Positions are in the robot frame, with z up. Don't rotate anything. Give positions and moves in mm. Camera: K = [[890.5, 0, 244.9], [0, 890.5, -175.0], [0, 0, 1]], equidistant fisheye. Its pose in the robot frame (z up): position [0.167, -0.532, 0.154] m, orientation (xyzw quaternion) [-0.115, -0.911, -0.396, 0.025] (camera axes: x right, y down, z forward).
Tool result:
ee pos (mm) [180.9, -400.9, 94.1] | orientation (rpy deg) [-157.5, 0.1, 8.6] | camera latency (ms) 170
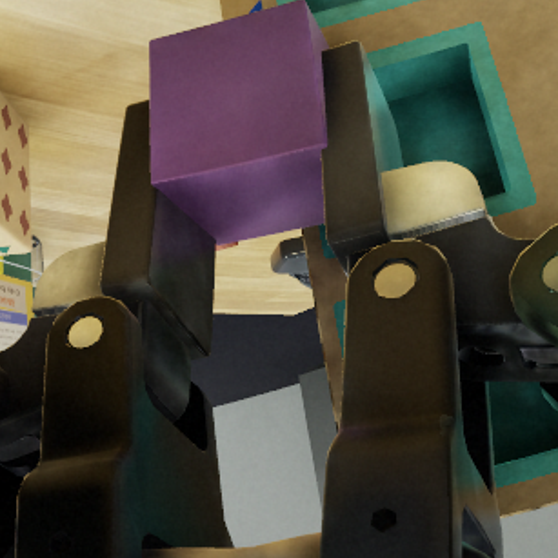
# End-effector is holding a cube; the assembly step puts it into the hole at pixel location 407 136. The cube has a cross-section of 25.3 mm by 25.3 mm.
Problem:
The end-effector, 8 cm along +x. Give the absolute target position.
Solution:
[260.9, -400.9, 94.1]
